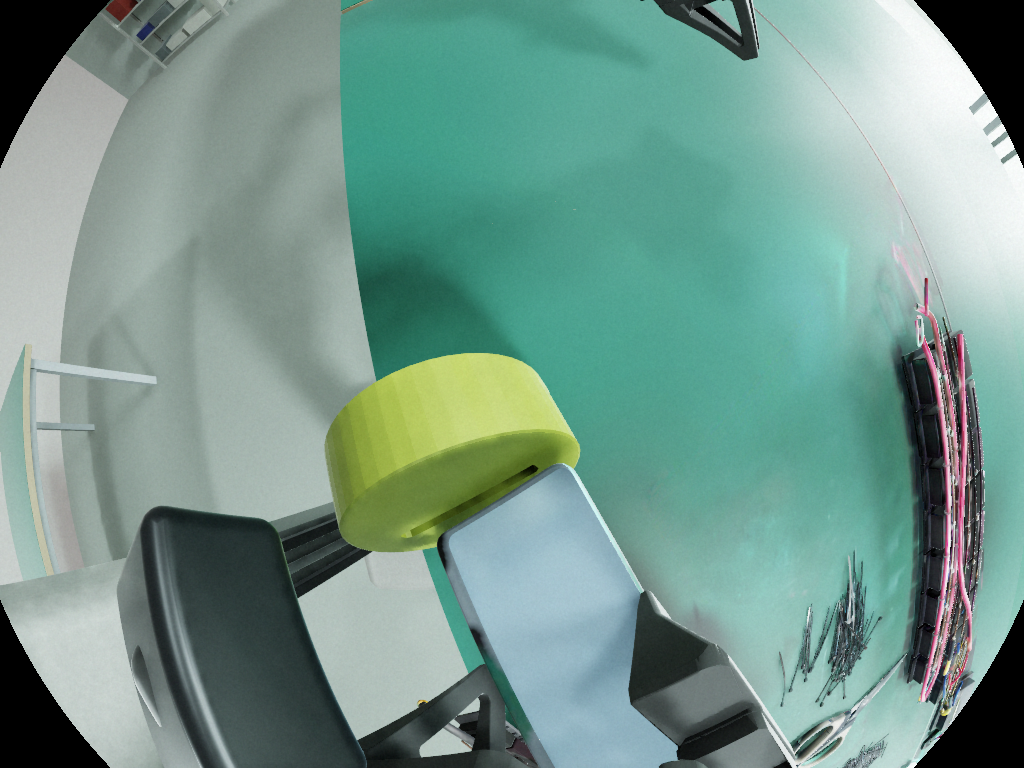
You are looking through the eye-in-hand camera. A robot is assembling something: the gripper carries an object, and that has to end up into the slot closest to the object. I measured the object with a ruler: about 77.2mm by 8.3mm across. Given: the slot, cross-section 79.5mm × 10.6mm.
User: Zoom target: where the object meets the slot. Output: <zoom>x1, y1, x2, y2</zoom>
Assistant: <zoom>270, 148, 890, 768</zoom>
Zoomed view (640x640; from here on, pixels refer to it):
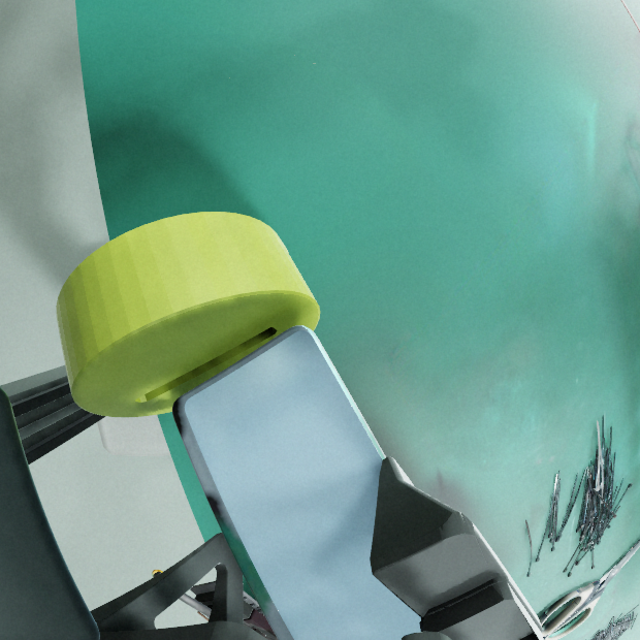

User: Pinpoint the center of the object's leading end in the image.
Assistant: (233, 365)

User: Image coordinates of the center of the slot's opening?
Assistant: (202, 369)

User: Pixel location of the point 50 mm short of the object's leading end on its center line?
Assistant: (282, 468)

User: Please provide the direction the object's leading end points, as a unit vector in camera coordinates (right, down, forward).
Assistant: [-0.41, -0.73, 0.55]

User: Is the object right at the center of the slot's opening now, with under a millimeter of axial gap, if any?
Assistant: no

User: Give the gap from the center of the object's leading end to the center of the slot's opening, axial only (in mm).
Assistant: 7.7 mm

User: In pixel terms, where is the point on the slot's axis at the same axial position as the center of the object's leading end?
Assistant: (208, 383)

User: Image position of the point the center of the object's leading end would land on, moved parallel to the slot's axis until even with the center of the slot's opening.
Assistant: (226, 350)

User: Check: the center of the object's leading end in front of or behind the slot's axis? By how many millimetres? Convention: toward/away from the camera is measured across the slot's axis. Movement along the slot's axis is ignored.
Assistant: in front, 11.4 mm

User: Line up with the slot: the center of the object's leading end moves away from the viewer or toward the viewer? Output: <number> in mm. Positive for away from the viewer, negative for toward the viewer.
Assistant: 11.4

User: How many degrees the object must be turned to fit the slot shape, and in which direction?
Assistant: 8° clockwise

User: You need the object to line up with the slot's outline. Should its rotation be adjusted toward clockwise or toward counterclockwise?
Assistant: It should be adjusted toward clockwise.

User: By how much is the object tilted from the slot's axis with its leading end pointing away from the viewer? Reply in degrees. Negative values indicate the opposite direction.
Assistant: 1
